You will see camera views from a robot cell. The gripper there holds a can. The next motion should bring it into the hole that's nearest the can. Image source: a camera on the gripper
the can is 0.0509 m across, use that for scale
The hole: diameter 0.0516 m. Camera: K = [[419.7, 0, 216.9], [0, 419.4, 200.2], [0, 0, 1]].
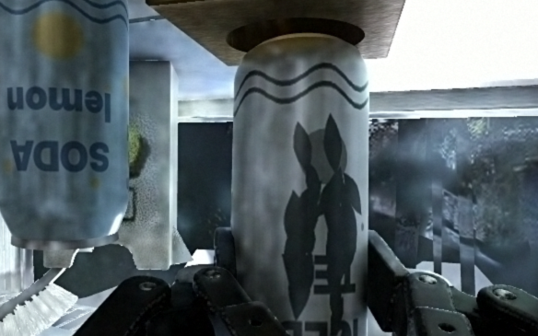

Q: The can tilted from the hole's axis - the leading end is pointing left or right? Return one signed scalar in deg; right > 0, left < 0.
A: -1

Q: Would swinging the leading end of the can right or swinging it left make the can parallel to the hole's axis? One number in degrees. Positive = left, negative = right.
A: -1

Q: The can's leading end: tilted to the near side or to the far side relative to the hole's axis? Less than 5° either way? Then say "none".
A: far side

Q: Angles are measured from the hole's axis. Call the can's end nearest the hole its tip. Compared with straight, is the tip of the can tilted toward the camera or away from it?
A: The tip is tilted 8° away from the camera.

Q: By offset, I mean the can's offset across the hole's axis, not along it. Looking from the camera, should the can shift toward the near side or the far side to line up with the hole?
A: Near side
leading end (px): (299, 54)
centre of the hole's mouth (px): (293, 40)
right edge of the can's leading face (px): (354, 51)
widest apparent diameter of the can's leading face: 108 px
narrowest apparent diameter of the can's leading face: 42 px
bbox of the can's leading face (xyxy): [247, 30, 355, 72]
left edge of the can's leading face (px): (247, 56)
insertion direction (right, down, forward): [0.02, -0.99, -0.10]
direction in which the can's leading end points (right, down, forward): [0.02, -1.00, 0.04]
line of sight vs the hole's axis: 75°
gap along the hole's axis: 4.3 mm
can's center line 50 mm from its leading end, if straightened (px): (295, 182)
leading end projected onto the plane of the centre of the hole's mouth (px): (300, 42)
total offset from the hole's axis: 4.4 mm
